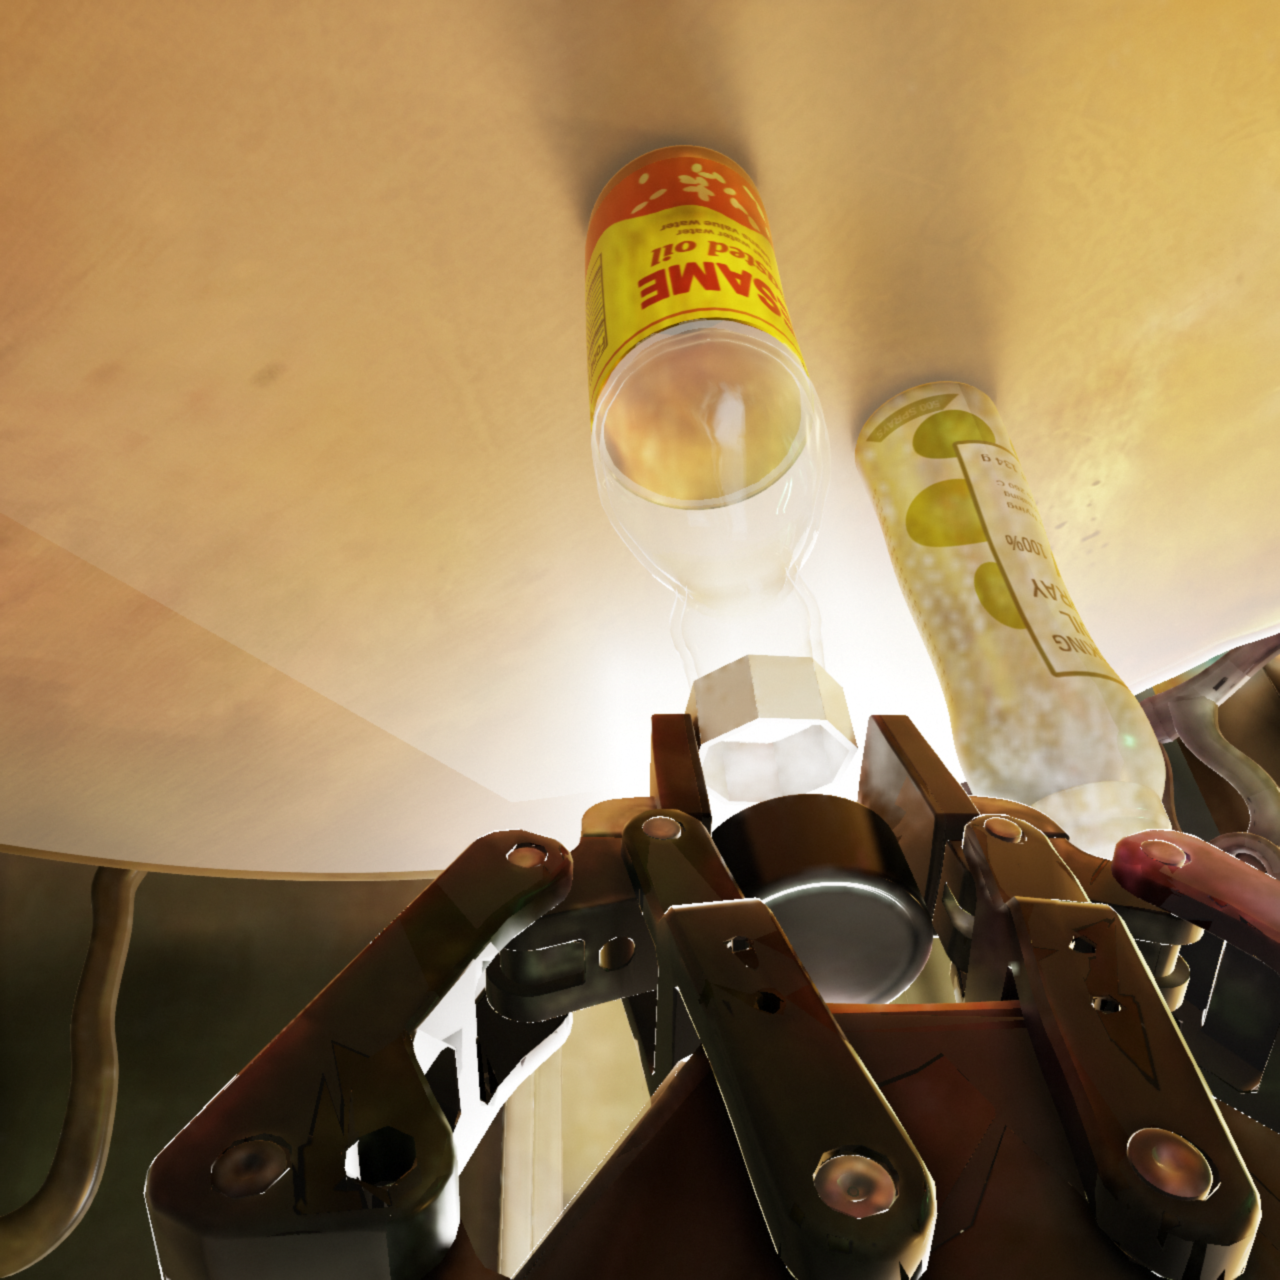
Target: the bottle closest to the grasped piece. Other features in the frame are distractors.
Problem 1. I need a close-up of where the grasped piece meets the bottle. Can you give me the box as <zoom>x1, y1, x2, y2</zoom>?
<zoom>620, 620, 1060, 1060</zoom>
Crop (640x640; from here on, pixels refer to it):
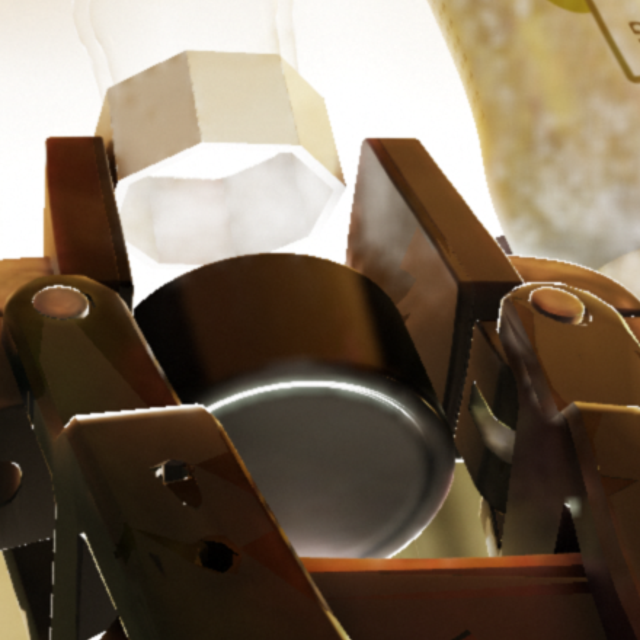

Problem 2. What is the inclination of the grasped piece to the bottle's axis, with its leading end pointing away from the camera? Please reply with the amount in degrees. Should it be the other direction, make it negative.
17.2

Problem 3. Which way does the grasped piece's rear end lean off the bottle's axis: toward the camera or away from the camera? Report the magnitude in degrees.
Toward, 17.2°

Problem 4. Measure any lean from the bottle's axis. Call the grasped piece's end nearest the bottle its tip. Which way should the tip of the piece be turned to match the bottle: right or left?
Right

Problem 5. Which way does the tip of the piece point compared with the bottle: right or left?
Left

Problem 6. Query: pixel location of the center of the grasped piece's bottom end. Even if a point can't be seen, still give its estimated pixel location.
[252, 367]

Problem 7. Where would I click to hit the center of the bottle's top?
[222, 210]

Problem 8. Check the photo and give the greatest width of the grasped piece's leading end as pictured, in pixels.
313 px

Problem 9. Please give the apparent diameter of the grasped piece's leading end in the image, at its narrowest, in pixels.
220 px

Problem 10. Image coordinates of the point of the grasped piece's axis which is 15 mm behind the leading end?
[280, 475]

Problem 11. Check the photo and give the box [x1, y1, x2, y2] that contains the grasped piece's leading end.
[96, 247, 405, 473]

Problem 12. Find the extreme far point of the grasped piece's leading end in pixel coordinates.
[273, 469]

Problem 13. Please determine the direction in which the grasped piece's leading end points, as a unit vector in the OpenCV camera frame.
[-0.05, -0.53, 0.85]

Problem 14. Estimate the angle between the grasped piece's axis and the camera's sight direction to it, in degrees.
47.5°

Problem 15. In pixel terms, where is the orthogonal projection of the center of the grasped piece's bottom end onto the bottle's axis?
[250, 367]

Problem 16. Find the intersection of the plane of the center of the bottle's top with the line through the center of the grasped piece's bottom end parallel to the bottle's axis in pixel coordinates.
[224, 210]
